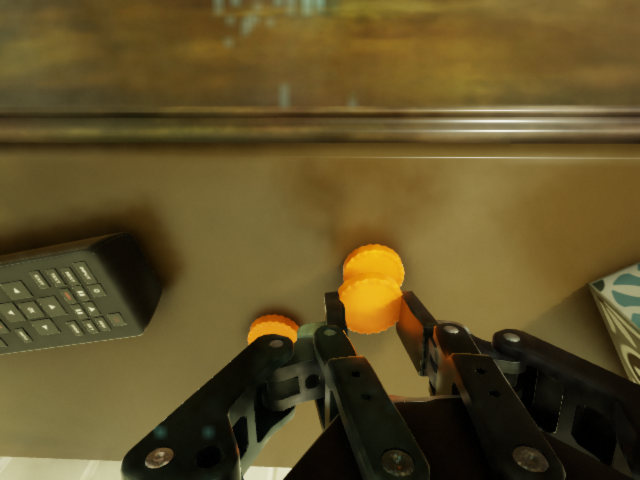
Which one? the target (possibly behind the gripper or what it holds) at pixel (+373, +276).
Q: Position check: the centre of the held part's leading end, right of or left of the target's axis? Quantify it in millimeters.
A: left, 4.3 mm

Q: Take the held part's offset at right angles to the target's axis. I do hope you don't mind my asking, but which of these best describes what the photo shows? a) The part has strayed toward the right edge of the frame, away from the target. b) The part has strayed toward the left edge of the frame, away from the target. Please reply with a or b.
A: b

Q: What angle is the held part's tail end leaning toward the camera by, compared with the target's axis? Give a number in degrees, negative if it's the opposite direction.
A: 1.6

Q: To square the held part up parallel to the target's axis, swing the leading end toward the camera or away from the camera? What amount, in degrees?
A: toward, 1.6 degrees

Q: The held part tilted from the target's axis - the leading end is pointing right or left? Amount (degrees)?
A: left, 4.4 degrees

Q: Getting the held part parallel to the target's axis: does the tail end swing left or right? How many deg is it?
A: left, 4.4 degrees
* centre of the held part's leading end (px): (368,299)
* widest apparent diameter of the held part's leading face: 67 px
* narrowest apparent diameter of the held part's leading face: 53 px
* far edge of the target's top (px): (376,300)
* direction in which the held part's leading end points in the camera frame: [-0.03, -0.45, 0.89]
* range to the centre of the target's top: 18.5 cm
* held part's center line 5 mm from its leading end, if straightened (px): (369,306)
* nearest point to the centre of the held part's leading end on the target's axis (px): (377,298)
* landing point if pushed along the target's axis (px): (365,277)
